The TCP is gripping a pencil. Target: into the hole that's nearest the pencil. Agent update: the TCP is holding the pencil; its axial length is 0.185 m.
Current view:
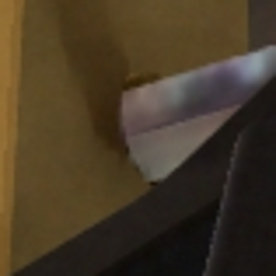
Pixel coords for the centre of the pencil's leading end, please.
[136, 136]

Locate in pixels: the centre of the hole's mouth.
[156, 130]

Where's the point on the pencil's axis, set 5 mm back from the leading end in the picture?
[198, 118]

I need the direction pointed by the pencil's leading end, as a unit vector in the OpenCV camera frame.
[-0.90, 0.29, 0.32]

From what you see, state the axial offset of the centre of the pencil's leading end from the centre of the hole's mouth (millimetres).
1.0 mm

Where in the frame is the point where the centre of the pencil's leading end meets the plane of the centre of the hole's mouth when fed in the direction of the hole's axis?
[125, 139]

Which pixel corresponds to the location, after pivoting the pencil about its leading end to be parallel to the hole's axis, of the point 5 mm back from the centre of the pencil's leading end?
[194, 120]

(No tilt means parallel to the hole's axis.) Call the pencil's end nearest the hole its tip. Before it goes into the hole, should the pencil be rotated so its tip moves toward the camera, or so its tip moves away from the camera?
It should be rotated so its tip moves away from the camera.

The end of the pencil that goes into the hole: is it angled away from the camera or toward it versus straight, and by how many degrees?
Toward the camera, 9.4°

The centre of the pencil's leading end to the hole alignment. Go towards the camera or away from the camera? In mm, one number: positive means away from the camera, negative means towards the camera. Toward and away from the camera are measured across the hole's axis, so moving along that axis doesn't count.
4.7

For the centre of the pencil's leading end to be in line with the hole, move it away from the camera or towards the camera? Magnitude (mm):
Away, 4.7 mm

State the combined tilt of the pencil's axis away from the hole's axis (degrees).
9.4°
